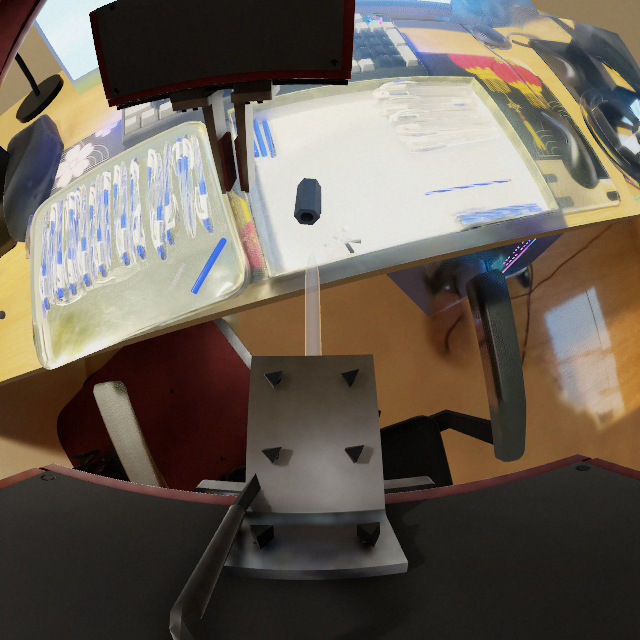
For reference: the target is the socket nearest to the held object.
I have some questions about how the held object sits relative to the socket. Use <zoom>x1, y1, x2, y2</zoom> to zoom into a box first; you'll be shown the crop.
<zoom>260, 170, 390, 300</zoom>
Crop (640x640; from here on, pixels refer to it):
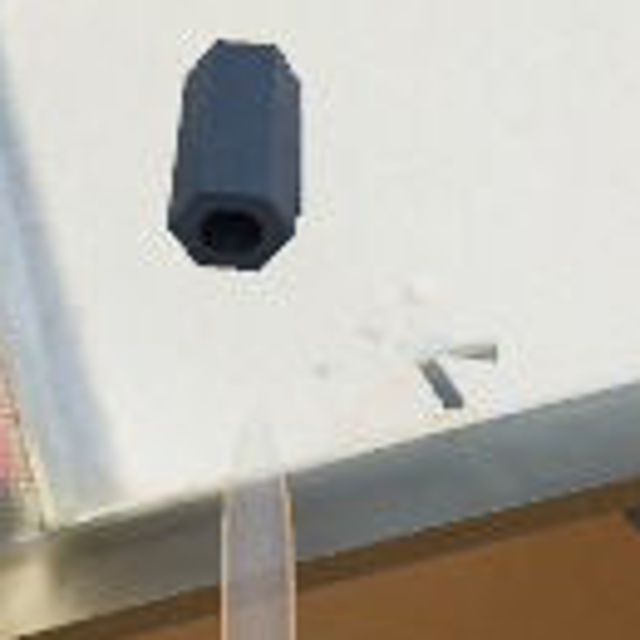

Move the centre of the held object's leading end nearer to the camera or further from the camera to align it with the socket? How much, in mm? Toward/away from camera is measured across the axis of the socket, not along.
further, 2.3 mm

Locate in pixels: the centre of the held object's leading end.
[255, 421]

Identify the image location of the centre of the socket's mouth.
[230, 232]

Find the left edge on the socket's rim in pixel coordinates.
[198, 230]

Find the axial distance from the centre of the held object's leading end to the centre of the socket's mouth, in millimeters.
36.5 mm

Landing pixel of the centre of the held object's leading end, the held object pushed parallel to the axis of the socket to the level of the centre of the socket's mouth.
[267, 223]
